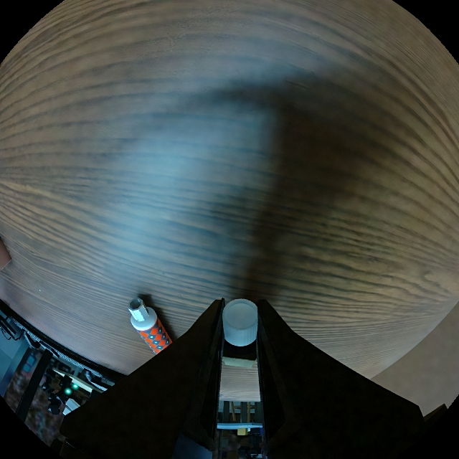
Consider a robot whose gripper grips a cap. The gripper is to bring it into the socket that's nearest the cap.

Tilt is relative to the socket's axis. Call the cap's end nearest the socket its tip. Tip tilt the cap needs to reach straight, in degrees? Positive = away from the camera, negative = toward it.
+5.0°
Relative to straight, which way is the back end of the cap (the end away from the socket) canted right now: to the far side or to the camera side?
Far side
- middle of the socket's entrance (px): (242, 333)
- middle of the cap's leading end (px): (240, 329)
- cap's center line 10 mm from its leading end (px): (240, 321)
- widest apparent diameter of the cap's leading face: 37 px
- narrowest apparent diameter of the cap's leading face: 32 px
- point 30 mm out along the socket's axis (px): (243, 310)
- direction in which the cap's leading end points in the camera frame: [0.03, 0.80, 0.60]
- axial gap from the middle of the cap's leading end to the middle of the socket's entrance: 6.0 mm
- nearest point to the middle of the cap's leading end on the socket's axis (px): (242, 330)
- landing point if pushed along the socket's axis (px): (240, 333)
